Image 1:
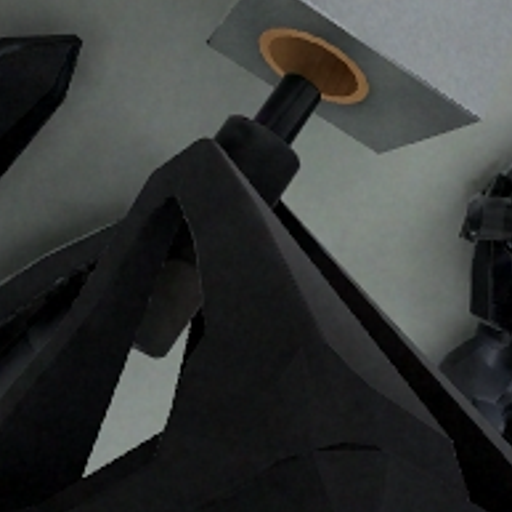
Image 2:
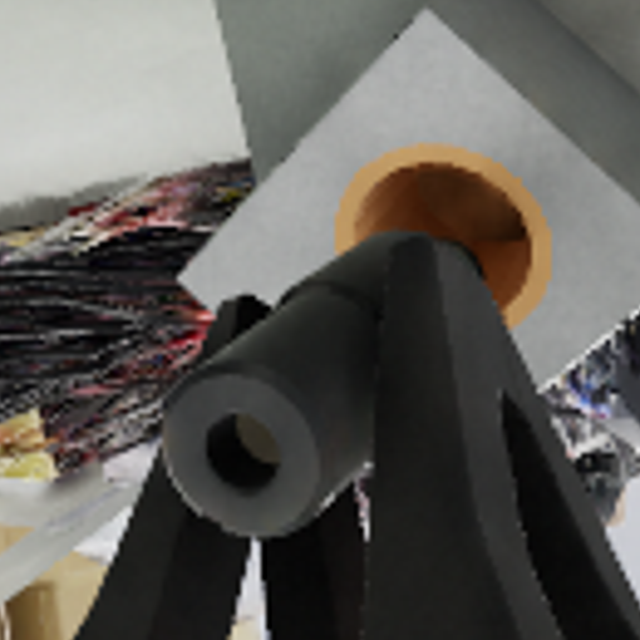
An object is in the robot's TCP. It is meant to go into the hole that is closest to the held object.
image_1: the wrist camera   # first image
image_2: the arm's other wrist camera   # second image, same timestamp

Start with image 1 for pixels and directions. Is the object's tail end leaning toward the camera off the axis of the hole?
No
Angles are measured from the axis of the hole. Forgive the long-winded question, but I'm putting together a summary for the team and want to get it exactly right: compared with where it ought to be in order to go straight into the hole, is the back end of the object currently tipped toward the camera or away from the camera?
Away
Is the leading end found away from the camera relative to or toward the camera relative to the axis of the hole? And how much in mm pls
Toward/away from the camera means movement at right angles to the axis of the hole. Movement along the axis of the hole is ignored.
Toward, 3 mm
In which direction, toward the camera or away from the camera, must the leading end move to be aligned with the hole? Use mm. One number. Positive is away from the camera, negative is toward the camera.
3
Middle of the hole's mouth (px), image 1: [312, 68]
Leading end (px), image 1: [304, 84]
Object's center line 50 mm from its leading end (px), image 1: [153, 302]
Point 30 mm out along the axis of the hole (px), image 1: [248, 191]
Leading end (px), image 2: [446, 276]
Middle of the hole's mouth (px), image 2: [440, 245]
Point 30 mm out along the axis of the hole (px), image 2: [362, 357]
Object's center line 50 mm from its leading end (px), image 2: [275, 423]
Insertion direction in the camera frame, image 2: [0.42, -0.28, 0.87]
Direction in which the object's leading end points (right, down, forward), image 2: [0.45, -0.12, 0.89]
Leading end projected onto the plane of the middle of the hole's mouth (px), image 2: [458, 257]
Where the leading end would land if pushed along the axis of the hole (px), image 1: [315, 63]
